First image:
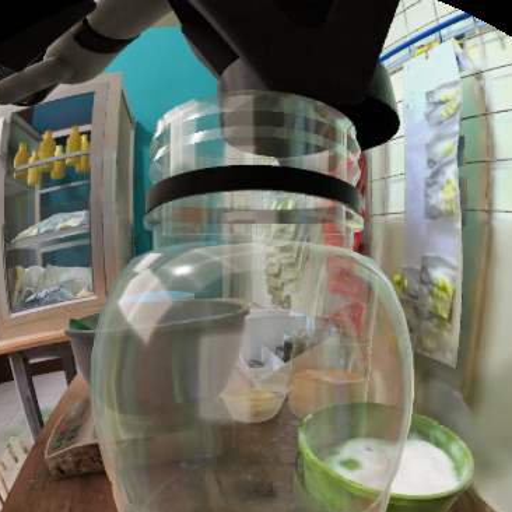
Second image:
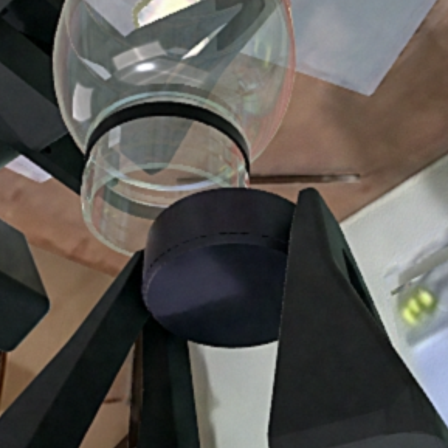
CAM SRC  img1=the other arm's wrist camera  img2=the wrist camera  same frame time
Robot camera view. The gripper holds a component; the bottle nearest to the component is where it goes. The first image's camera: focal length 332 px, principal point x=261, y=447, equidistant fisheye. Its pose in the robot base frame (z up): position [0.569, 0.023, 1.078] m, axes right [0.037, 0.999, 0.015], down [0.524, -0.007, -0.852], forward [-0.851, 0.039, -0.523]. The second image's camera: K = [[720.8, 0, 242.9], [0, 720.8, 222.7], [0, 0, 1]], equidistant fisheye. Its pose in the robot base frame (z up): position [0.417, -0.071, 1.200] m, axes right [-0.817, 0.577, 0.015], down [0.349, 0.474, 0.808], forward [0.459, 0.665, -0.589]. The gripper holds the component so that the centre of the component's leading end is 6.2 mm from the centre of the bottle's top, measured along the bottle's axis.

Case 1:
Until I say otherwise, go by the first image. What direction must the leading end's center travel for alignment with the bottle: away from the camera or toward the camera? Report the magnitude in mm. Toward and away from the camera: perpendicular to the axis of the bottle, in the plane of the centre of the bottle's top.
11 mm toward
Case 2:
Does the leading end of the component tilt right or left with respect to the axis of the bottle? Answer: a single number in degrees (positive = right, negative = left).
6
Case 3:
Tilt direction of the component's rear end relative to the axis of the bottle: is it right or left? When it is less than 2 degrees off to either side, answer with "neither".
Left
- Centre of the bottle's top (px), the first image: x=254, y=133
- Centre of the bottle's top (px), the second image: x=163, y=217
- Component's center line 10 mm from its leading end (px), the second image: x=233, y=285
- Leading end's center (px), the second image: x=233, y=250
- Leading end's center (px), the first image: x=310, y=129
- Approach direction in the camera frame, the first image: [-0.01, 0.85, 0.52]
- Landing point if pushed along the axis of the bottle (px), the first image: x=310, y=152
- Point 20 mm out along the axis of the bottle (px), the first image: x=256, y=56
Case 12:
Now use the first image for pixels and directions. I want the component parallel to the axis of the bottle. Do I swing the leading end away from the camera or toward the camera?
Away
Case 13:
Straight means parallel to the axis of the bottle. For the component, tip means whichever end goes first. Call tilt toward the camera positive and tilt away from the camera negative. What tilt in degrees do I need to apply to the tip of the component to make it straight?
-4°
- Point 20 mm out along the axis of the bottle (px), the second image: x=159, y=295
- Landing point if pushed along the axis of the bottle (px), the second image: x=233, y=227
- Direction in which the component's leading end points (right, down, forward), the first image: [0.09, 0.88, 0.46]
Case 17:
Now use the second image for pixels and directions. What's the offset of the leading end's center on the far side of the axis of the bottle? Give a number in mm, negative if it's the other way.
3
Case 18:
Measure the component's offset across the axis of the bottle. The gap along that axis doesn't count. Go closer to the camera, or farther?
Closer.
